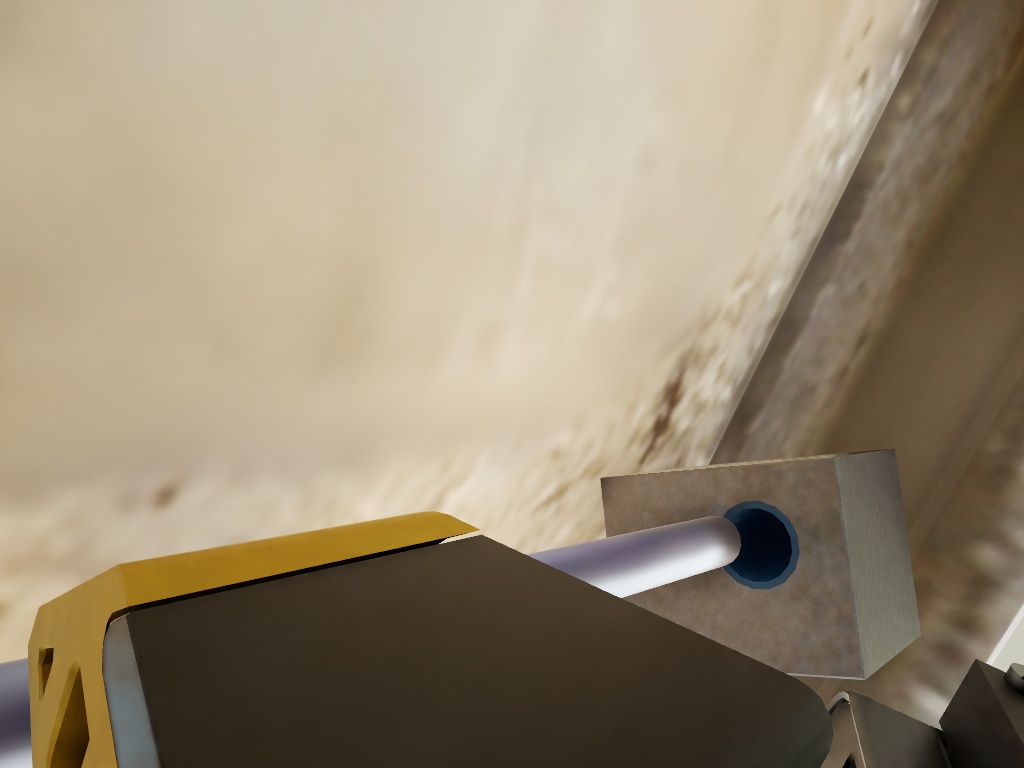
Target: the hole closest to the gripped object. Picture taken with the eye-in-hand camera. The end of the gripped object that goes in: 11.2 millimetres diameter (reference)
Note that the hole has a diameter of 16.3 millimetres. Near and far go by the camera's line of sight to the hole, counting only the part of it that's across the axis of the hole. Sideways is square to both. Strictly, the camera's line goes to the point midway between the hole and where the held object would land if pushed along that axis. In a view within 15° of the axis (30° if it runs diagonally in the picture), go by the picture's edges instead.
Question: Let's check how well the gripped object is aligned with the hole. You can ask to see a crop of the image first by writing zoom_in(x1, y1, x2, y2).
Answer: zoom_in(620, 390, 850, 620)
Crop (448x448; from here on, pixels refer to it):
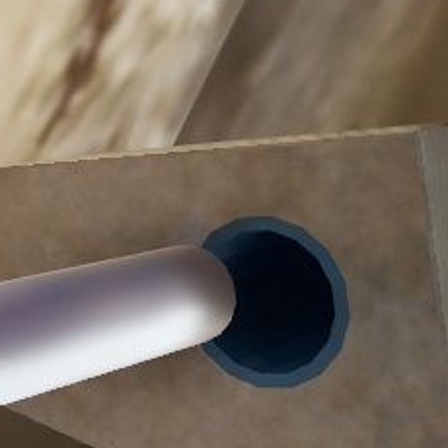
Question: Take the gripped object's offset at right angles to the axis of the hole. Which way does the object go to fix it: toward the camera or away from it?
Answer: Toward the camera, 7.0 mm.
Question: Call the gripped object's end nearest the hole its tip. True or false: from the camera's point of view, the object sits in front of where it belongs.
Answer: False
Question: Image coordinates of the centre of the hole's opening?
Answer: (264, 302)
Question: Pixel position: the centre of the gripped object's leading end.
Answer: (190, 293)
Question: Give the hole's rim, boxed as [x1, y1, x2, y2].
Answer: [199, 230, 334, 373]
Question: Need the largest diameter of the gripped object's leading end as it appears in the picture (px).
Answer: 100
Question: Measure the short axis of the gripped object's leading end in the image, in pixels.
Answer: 87
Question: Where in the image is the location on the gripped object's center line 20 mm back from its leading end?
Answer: (107, 315)
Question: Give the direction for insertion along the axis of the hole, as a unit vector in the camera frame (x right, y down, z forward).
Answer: [0.62, 0.02, 0.78]
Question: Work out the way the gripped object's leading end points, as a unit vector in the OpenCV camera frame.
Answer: [0.63, 0.02, 0.78]
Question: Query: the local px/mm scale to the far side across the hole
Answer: 8.1
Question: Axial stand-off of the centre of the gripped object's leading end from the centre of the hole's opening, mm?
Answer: 3.2 mm
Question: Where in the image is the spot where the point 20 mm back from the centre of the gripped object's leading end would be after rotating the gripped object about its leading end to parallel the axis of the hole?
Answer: (108, 316)
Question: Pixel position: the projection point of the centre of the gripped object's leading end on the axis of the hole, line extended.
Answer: (253, 305)
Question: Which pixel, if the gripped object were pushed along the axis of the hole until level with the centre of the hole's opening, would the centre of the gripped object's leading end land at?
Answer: (202, 290)
